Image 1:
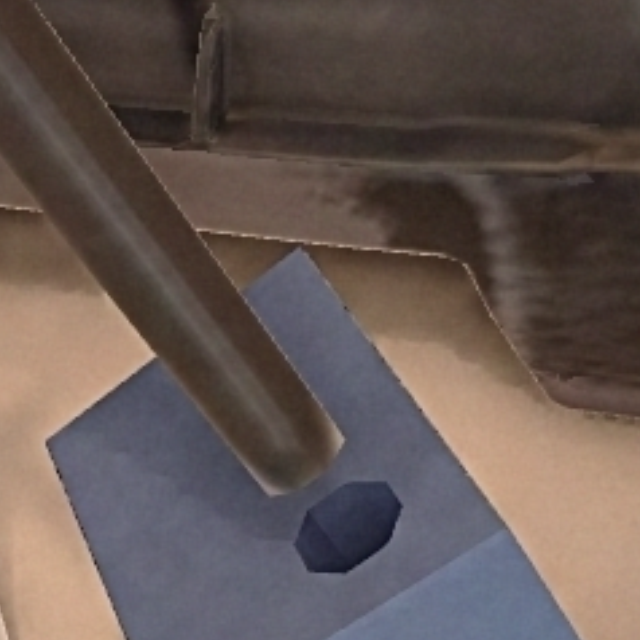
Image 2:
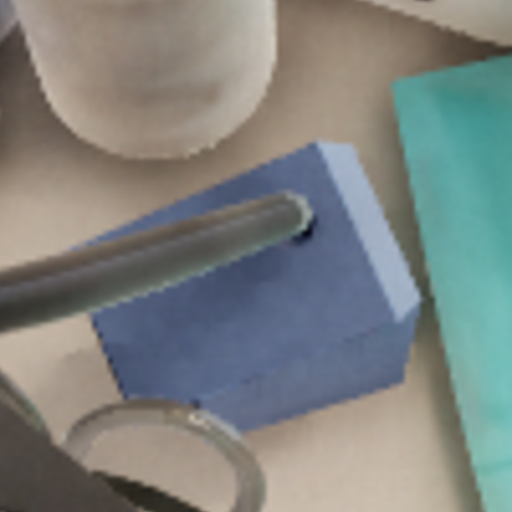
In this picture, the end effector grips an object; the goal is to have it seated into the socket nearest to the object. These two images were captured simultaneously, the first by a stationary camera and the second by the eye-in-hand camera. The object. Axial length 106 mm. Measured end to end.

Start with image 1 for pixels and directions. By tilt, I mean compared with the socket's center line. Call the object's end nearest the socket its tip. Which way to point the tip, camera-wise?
Away from the camera.
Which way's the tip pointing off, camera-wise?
Toward the camera.
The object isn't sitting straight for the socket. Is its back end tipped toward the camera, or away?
Away
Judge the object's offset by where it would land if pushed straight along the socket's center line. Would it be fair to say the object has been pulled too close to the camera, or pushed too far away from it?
pulled
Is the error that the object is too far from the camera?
No
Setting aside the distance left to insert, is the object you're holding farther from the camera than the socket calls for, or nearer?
Nearer
